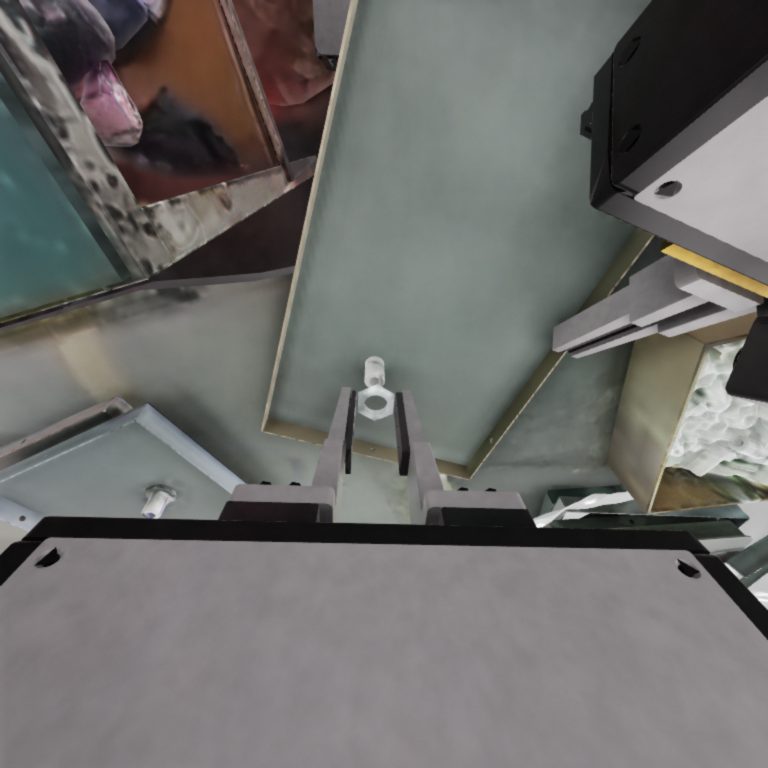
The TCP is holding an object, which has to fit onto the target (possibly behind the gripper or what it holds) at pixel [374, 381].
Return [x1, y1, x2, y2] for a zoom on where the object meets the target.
[330, 350, 430, 450]
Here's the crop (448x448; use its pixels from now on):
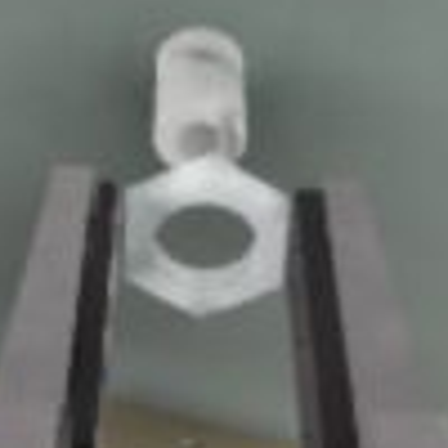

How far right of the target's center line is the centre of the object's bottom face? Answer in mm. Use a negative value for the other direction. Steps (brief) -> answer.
Leading end at (205, 228), target at (200, 142)
Gap along the axis ≈ 20.5 mm
Pushed straight on, it lands at (204, 122)
Its miss has a component of 4.7 px right
Scale that way ≈ 8.35 px/mm
Offset = 4.7 / 8.35 = 0.6 mm
Answer: 0.6

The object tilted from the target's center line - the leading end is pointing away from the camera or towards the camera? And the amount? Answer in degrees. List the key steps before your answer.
If it were straight, the object would be seen about 38° from end-on
It's seen about 35° from end-on
Its back end leans 38 - 35 = 3° towards the camera, so its leading end points away from the camera
Answer: 3° away

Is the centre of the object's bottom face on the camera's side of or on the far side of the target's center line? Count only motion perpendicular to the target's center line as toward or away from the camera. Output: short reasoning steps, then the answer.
Leading end at (205, 228), target at (200, 142)
Gap along the axis ≈ 20.5 mm
Pushed straight on, it lands at (204, 122)
Its miss has a component of 19.4 px towards the camera
Scale that way ≈ 6.89 px/mm
Offset = 19.4 / 6.89 = 2.8 mm
Answer: Camera's side

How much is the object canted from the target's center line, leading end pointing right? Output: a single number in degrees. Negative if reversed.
1

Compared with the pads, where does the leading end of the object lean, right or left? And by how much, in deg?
Hard to tell from this view: probably between 10° left and 22° right. I'd look again from closer, or from another side.
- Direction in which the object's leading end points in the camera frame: [-0.01, -0.53, 0.85]
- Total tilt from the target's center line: 3°
